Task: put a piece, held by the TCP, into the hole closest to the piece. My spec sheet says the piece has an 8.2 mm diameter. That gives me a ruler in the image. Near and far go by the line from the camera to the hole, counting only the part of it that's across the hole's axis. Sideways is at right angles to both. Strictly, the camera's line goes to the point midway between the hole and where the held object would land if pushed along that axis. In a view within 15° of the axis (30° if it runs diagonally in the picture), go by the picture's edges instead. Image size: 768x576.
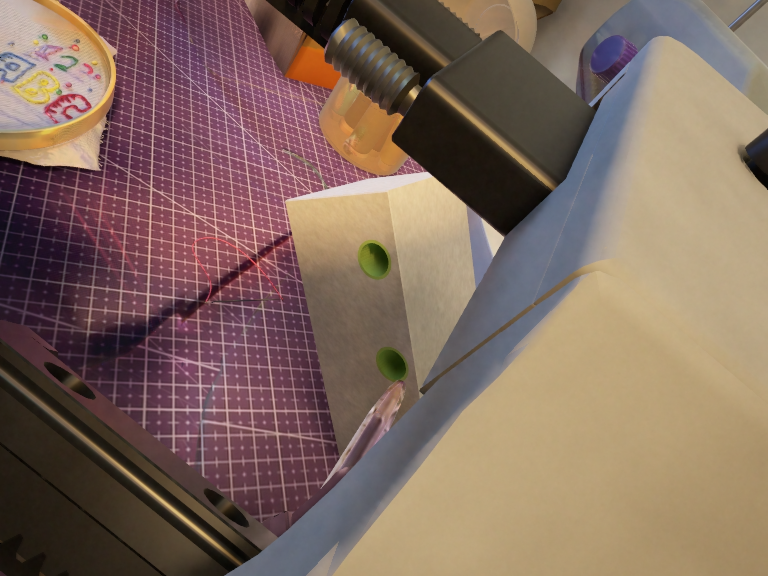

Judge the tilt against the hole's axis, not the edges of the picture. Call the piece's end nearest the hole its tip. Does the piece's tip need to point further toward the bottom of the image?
Yes
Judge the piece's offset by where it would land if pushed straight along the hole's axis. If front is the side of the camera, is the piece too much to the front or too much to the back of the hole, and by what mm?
Too much to the front, 2.2 mm.
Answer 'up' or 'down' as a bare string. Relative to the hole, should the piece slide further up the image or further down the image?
up
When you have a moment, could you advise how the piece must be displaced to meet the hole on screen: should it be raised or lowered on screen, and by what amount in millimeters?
Raised, 6.7 mm
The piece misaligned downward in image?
Yes
